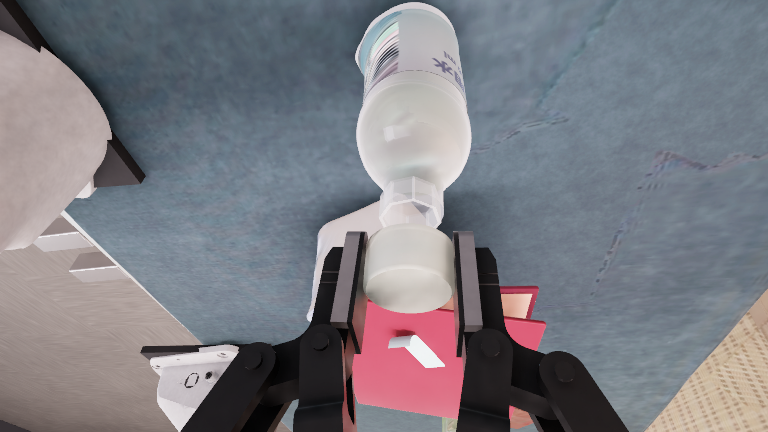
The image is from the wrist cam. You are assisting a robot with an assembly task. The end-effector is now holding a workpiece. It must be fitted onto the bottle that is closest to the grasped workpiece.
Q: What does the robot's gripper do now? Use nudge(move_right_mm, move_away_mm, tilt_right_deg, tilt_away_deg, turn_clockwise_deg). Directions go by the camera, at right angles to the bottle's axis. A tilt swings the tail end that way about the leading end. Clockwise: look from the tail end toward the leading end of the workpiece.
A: nudge(0.0, 12.3, 1, -2, 0)
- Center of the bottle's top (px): (410, 220)
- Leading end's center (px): (409, 251)
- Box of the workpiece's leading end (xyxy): [366, 223, 454, 275]
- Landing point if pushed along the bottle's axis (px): (410, 199)
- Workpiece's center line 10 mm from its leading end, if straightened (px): (409, 274)
